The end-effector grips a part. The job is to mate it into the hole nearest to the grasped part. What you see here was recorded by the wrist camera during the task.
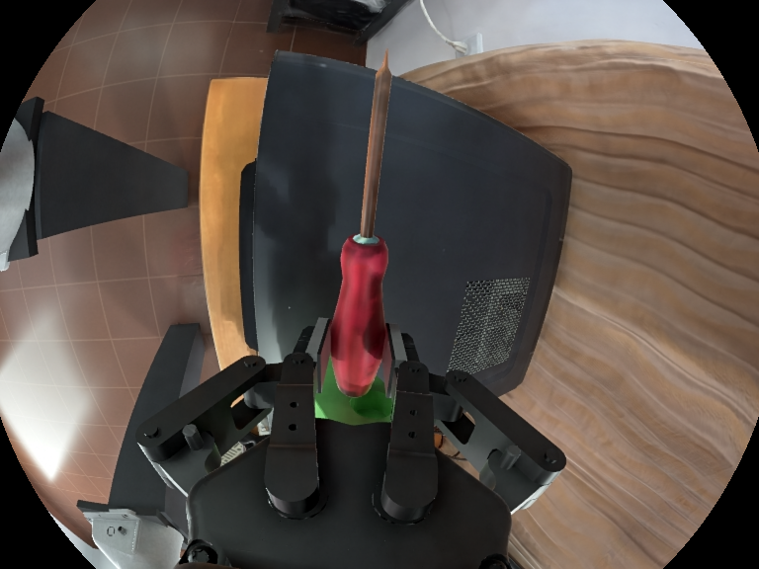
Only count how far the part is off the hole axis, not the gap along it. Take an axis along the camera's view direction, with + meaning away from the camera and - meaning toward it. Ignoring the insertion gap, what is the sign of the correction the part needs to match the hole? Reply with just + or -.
-
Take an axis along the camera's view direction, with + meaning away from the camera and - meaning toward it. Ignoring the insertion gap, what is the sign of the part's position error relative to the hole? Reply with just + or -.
+
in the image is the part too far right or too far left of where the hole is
too far left
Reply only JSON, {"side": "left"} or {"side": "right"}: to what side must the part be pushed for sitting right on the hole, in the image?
{"side": "right"}
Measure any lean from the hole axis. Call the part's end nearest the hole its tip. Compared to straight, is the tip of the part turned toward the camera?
No
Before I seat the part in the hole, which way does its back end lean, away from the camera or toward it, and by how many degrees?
Toward the camera, by 14 degrees.
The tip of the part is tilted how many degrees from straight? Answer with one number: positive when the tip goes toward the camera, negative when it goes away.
-14°
